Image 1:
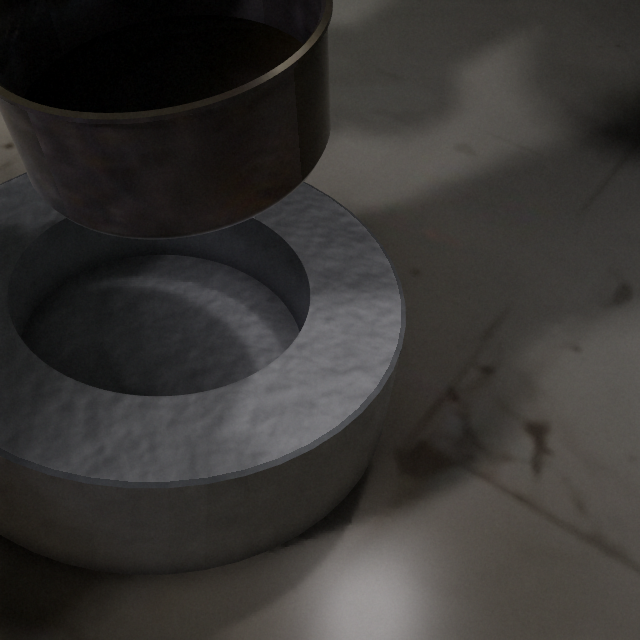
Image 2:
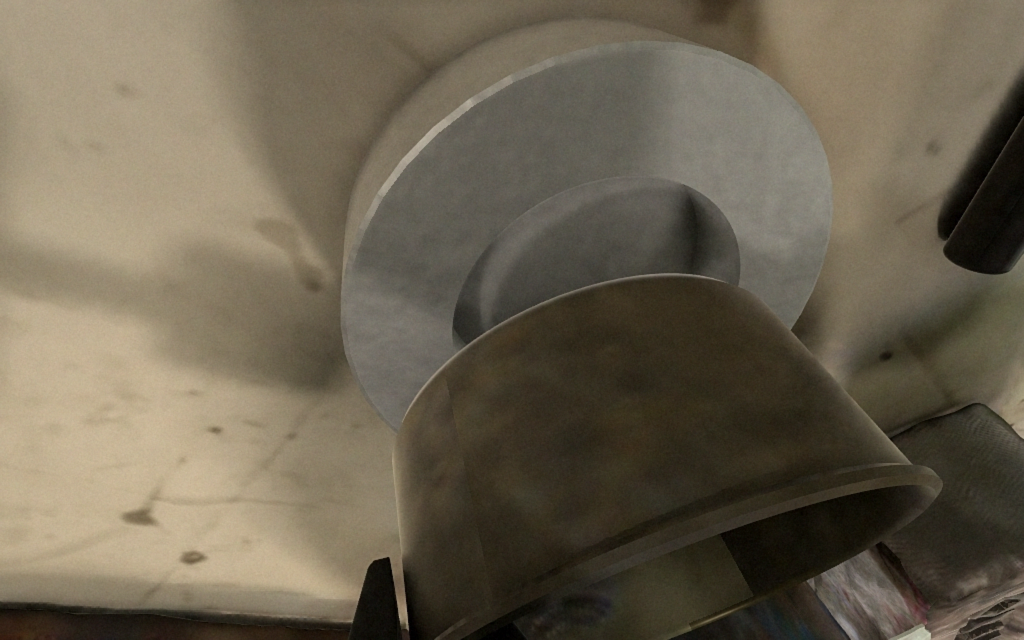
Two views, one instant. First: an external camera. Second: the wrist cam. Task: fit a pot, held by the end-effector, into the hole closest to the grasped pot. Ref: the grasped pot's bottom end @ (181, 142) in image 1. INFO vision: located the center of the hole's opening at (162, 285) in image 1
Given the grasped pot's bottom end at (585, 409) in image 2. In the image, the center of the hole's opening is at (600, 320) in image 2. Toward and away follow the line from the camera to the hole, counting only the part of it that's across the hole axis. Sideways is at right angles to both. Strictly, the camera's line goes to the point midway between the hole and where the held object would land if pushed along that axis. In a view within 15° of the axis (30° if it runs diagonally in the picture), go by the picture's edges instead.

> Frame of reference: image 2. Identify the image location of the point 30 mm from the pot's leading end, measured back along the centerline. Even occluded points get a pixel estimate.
(648, 555)

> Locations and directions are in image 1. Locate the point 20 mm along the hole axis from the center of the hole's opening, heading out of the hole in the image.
(161, 227)

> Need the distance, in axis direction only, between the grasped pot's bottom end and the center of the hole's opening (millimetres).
35 mm

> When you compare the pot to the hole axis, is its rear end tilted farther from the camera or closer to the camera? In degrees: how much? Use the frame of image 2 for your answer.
Farther, 11°

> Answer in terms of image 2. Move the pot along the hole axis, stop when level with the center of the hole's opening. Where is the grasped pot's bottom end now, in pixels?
(540, 311)

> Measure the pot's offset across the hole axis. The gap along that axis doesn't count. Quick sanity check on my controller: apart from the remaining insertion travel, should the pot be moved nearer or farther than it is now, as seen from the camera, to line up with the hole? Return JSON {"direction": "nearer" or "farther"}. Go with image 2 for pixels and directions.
{"direction": "farther"}

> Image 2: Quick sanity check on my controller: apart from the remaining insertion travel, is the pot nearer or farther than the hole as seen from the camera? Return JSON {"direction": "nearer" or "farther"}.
{"direction": "nearer"}

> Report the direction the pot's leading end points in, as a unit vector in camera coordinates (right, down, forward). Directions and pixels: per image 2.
[-0.27, -0.72, 0.64]

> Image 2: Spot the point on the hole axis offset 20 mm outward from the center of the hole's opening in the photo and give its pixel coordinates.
(630, 368)

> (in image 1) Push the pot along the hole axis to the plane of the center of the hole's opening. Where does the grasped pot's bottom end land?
(181, 244)

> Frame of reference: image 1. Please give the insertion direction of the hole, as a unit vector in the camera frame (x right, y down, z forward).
[-0.10, 0.72, 0.68]

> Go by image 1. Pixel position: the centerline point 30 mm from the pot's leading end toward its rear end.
(159, 41)

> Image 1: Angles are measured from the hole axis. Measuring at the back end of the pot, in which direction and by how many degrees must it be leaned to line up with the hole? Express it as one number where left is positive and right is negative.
-10°

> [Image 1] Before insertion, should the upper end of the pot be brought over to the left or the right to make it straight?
right
